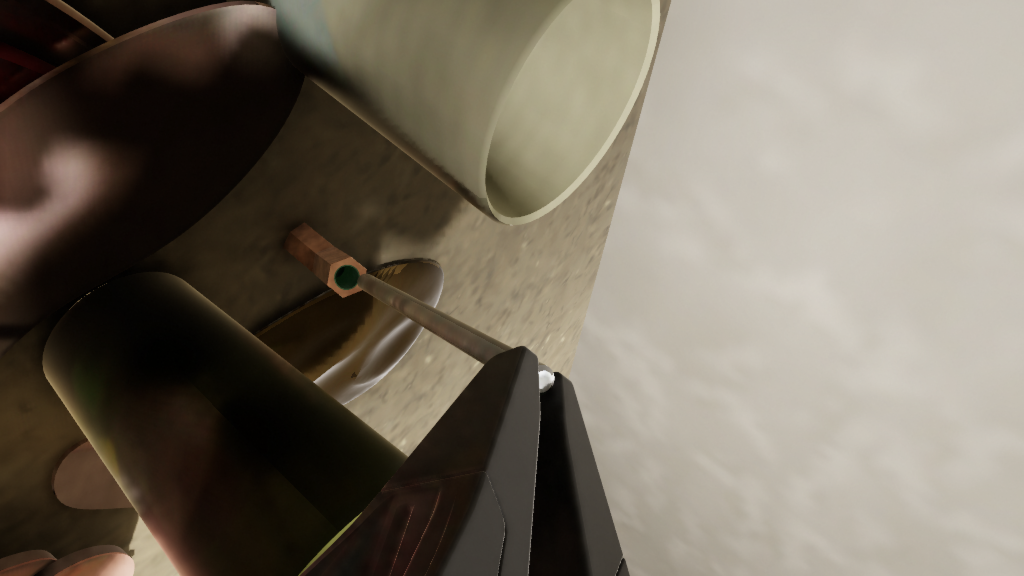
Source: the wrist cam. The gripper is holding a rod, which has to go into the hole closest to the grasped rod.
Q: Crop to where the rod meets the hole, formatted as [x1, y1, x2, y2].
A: [300, 200, 400, 300]
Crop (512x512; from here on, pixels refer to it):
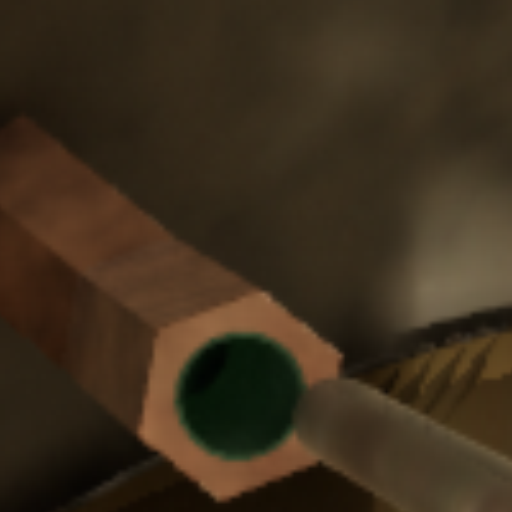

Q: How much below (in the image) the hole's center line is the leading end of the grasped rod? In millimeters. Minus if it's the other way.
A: -0.3

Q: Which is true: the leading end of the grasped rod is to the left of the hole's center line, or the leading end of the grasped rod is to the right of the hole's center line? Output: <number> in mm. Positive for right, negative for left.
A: 3.7

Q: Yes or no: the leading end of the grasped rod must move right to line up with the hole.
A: no

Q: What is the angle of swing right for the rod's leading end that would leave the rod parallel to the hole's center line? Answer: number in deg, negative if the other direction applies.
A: 1
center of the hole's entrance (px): [241, 396]
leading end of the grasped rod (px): [332, 417]
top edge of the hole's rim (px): [238, 337]
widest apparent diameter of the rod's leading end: 86 px
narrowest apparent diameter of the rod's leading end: 82 px
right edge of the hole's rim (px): [300, 391]
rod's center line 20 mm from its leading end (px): [406, 458]
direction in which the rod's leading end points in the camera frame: [-0.44, -0.15, 0.89]
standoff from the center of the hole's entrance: 13.2 mm
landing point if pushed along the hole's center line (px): [290, 388]
